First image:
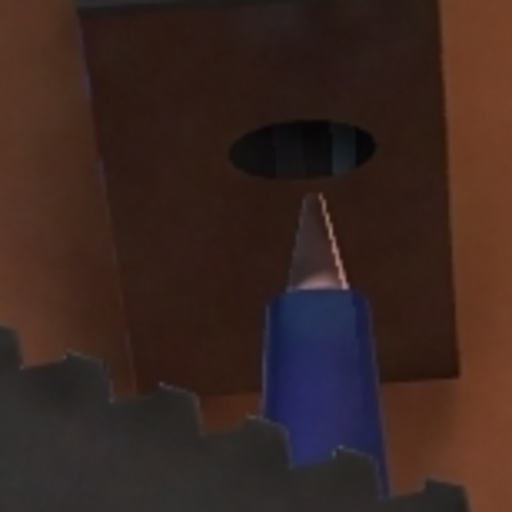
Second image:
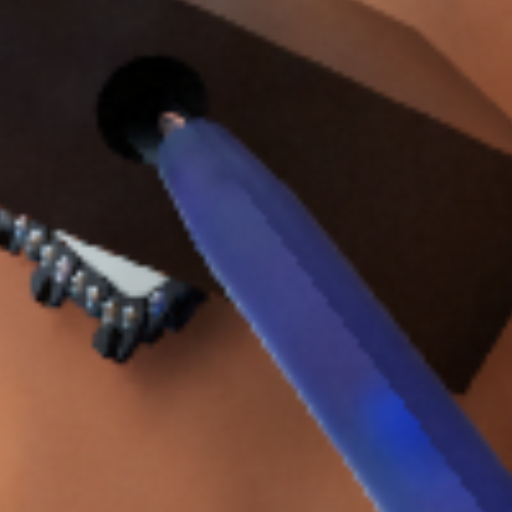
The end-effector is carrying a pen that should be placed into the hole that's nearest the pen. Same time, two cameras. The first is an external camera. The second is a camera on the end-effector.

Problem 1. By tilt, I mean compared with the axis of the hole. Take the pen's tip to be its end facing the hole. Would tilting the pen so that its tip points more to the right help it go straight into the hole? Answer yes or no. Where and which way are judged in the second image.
yes
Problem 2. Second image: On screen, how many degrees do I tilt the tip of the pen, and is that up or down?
3°, down
